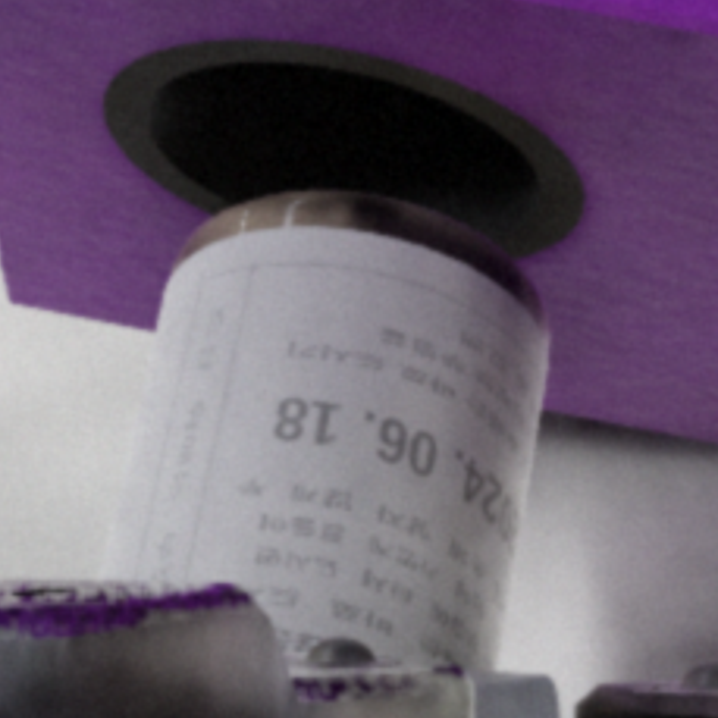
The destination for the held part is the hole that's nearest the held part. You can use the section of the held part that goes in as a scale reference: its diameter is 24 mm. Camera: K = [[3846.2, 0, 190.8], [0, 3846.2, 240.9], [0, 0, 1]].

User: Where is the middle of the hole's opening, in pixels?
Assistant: (342, 158)
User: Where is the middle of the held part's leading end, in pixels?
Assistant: (364, 286)
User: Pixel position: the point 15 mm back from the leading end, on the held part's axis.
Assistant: (323, 493)
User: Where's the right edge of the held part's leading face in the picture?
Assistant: (549, 325)
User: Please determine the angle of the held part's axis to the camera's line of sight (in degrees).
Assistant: 57.8
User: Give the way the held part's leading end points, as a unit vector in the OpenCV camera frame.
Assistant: [0.19, -0.82, 0.53]
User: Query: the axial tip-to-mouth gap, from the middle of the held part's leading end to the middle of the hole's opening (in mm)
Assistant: 8
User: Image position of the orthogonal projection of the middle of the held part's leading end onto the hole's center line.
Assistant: (316, 267)
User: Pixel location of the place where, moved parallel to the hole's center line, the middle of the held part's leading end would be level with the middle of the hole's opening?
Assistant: (389, 177)
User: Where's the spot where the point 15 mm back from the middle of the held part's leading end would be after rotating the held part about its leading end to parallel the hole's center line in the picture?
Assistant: (313, 508)
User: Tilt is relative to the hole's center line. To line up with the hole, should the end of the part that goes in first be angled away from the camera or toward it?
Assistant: toward
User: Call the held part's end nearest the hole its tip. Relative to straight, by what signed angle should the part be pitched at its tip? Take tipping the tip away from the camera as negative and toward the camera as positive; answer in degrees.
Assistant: +9.5°
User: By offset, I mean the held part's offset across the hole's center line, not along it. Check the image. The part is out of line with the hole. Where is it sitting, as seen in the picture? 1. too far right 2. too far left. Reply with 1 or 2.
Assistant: 1
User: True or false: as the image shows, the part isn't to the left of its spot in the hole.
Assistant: True
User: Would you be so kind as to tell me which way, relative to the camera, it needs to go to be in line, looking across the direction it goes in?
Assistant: Toward the camera
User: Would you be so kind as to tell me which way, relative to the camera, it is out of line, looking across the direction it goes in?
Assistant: Away from the camera
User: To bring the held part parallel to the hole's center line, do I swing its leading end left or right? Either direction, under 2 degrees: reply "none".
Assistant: none
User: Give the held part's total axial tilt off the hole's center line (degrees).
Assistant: 9.6
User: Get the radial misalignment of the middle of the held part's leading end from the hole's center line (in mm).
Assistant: 3
